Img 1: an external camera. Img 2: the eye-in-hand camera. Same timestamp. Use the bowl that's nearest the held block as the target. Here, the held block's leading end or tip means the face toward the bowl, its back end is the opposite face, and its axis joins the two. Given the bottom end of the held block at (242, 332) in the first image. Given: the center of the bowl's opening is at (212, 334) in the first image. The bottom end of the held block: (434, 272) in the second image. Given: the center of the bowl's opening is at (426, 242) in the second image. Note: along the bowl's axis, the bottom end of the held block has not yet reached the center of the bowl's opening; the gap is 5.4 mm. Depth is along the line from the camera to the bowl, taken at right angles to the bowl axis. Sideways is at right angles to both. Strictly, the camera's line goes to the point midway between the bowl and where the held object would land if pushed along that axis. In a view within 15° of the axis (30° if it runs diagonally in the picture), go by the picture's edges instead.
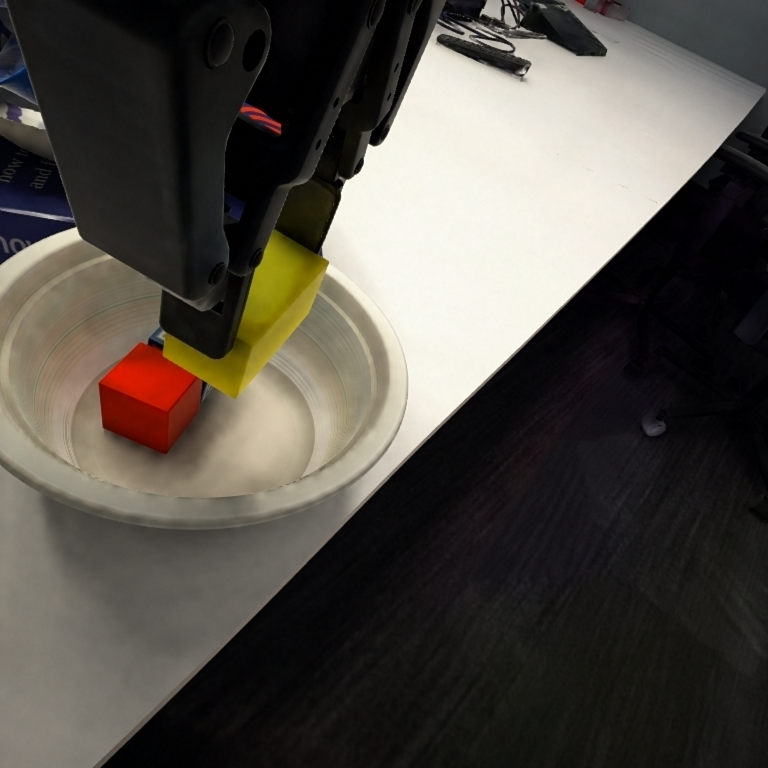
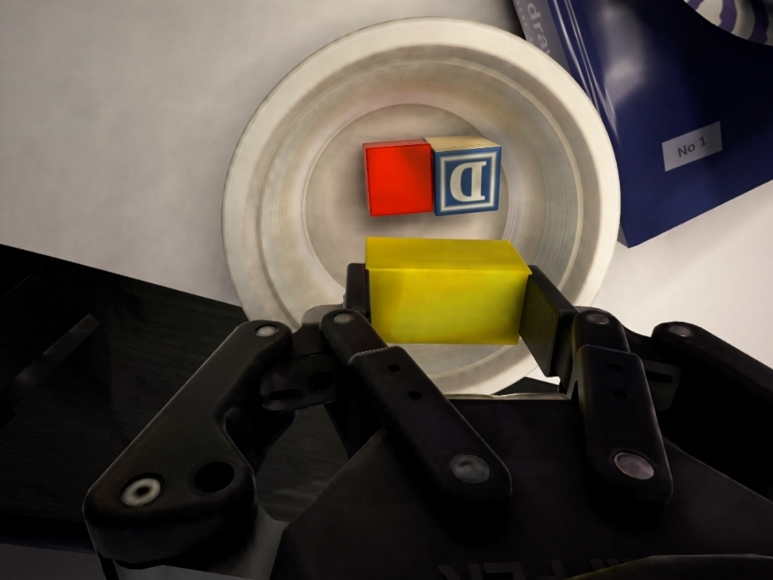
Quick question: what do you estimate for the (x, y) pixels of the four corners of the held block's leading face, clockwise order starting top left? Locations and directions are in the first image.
(161, 356), (248, 276), (309, 313), (235, 400)
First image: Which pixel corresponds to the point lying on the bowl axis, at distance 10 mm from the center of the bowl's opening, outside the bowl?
(214, 314)
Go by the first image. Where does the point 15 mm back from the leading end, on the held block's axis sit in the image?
(250, 305)
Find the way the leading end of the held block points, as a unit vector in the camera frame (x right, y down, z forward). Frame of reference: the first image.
[-0.38, 0.57, 0.73]
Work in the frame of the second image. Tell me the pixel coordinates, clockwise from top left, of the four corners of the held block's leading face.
(365, 236), (509, 239), (498, 305), (364, 303)
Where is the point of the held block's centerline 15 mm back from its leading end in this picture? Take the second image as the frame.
(440, 290)
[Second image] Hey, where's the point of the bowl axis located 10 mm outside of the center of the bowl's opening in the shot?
(431, 250)
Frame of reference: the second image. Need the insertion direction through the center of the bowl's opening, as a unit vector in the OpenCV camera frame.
[-0.10, -0.36, 0.93]
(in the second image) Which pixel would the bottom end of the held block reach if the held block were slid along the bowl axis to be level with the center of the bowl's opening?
(432, 268)
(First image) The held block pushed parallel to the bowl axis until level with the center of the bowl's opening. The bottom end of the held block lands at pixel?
(240, 343)
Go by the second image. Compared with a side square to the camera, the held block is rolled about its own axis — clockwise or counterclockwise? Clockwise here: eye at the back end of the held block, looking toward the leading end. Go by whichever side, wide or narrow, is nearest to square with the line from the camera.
clockwise
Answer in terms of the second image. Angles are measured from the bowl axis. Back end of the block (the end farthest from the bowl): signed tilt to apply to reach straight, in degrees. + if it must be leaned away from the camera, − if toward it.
-3°
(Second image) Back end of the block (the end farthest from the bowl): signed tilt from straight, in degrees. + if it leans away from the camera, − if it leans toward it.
3°
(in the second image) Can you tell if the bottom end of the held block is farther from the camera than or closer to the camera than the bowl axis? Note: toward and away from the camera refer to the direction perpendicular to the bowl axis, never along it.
farther
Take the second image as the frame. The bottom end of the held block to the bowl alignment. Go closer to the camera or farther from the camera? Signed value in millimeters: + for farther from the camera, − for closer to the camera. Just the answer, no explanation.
-10.3
